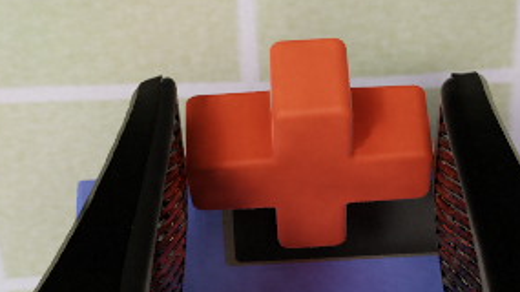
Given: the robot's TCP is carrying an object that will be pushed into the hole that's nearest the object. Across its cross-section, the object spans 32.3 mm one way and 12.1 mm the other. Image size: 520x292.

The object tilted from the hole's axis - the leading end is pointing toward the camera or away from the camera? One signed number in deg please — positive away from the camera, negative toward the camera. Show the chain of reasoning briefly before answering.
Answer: Leading end at (310, 213)
30 mm back along its center line: (310, 89)
If it were straight, that would be at (316, 64)
The difference has a component of 23.3 px toward the camera
At about 5.49 px/mm, that's 23.3 / 5.49 = 4.2 mm
Its back end leans asin(4.2 / 30) = 8° that way, so its leading end points away from the camera
Final answer: 8
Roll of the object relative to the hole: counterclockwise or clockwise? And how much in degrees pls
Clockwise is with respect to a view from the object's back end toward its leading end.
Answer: Clockwise, 1°
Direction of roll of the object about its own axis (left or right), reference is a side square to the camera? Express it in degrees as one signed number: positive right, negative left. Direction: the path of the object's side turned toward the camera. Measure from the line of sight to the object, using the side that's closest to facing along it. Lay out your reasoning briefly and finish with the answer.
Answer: Across its leading end, its midline runs from (277, 215) to (342, 211)
Square to the camera, that would run from (277, 213) to (342, 213)
So it's rolled about 3° right
Final answer: 3
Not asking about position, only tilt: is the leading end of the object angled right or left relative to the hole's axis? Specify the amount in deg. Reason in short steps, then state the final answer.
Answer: Leading end at (310, 213)
30 mm back along its center line: (310, 89)
If it were straight, that would be at (316, 64)
The difference has a component of 4.0 px left
At about 7.86 px/mm, that's 4.0 / 7.86 = 0.5 mm
Its back end leans asin(0.5 / 30) = 1° that way, so its leading end points right
Final answer: Right, 1°
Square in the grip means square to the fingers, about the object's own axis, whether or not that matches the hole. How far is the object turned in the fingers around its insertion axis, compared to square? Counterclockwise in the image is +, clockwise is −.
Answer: 2°
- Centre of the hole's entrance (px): (347, 221)
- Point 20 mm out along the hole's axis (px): (354, 127)
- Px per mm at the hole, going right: 6.8
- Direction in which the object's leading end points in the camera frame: [-0.03, 0.57, 0.82]
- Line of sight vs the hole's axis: 39°
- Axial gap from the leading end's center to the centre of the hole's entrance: 1.4 mm
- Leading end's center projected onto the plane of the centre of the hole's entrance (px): (309, 219)
